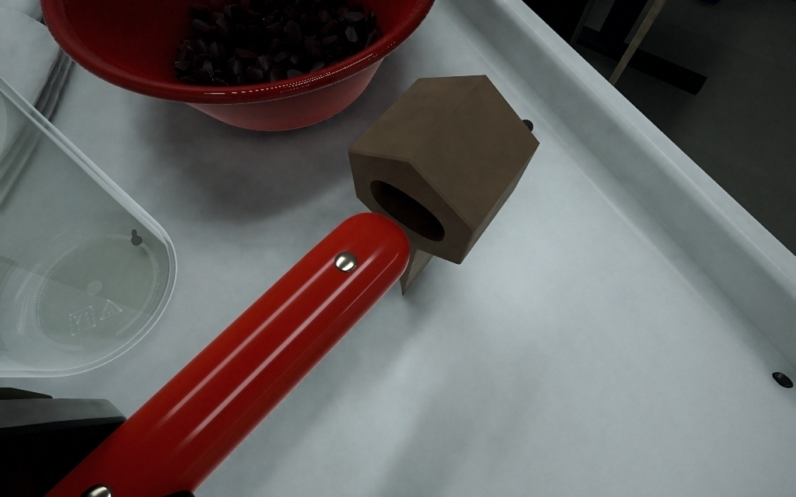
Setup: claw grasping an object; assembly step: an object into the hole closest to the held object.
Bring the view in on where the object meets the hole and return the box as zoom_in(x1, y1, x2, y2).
zoom_in(150, 90, 550, 490)
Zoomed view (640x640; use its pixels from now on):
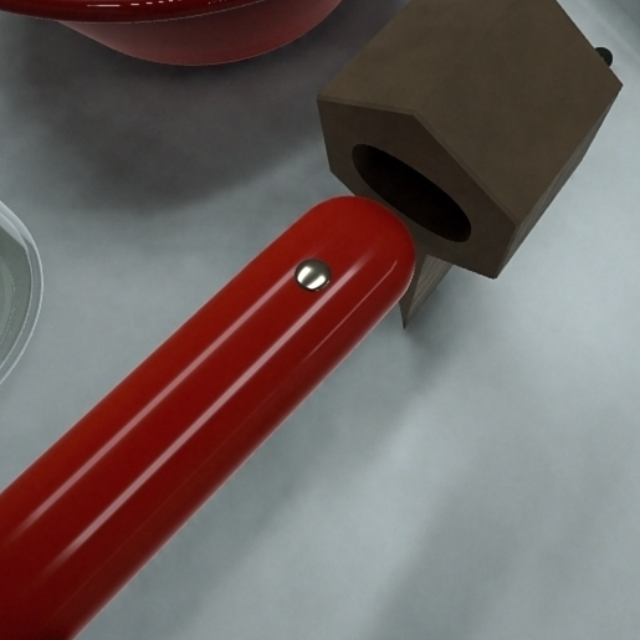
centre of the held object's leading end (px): (391, 218)
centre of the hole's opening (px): (409, 194)
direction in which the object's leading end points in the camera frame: [0.62, -0.63, 0.46]
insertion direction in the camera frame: [0.60, -0.74, 0.32]
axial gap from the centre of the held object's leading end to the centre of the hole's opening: 4.0 mm
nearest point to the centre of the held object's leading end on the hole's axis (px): (393, 214)
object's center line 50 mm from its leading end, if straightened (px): (133, 524)
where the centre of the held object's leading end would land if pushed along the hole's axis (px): (407, 198)
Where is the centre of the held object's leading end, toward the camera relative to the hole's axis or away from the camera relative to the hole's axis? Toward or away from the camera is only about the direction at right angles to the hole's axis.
away
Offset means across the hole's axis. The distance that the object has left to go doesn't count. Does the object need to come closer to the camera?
Yes.
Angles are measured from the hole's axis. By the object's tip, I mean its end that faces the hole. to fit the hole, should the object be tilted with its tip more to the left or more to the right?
left
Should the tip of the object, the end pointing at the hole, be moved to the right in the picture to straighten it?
No
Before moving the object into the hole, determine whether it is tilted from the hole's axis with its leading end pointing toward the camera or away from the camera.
away
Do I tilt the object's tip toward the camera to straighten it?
Yes.
